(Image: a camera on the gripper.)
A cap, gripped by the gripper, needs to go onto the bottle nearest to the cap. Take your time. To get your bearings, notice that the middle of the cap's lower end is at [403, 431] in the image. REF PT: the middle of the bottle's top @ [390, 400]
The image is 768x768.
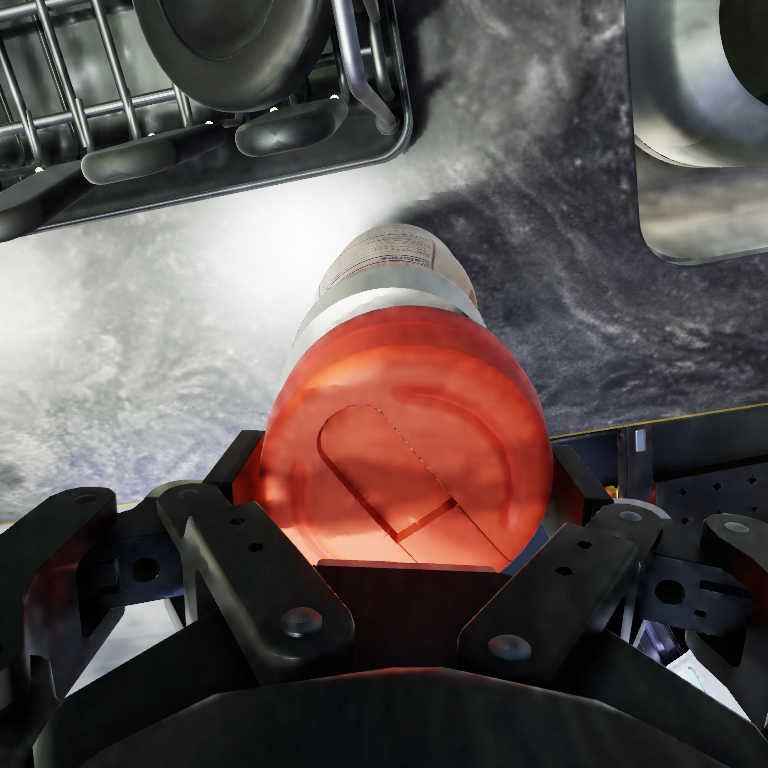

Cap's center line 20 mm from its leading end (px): [403, 467]
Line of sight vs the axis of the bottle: 22°
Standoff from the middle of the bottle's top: 8.7 mm
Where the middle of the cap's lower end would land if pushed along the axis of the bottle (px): [403, 419]
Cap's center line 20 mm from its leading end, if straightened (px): [402, 463]
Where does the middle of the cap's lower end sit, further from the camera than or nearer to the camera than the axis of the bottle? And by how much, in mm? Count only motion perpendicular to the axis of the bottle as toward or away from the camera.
Further, 5.7 mm
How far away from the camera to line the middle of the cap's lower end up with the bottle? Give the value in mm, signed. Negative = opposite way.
-5.7
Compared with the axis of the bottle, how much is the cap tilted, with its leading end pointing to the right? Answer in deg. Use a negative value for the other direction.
-1
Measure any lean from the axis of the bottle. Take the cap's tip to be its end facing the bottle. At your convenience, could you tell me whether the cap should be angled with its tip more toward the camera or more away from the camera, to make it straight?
Away
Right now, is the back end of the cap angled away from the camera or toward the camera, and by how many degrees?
Away from the camera, 3 degrees
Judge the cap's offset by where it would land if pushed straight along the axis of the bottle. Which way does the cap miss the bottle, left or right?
right
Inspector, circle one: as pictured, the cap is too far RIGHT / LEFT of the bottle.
Right
